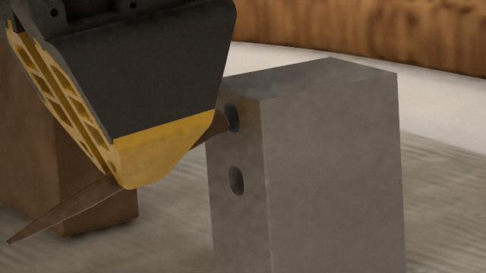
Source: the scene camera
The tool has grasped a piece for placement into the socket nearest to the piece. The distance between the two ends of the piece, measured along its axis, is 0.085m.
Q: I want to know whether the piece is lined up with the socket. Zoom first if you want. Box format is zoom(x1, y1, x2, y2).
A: zoom(180, 70, 280, 170)
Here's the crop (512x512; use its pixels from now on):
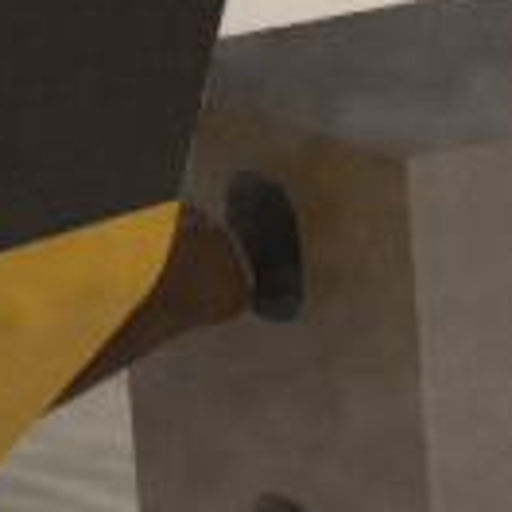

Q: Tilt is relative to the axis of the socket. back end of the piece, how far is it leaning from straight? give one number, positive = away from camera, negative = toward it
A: +8°

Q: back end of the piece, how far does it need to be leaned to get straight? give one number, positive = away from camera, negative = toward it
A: -8°

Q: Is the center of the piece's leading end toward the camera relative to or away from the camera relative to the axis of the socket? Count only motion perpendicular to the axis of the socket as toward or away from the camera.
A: Away

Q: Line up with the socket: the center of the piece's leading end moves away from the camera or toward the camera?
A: Toward

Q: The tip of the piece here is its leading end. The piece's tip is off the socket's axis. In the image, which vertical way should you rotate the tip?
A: Down

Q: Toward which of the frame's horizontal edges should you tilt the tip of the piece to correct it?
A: Toward the bottom edge
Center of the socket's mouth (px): (263, 247)
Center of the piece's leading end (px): (225, 250)
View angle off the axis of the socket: 62 degrees
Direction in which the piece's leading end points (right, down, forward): [0.82, -0.48, 0.32]
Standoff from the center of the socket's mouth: 2 mm
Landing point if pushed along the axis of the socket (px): (250, 244)
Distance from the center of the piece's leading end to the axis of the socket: 2 mm
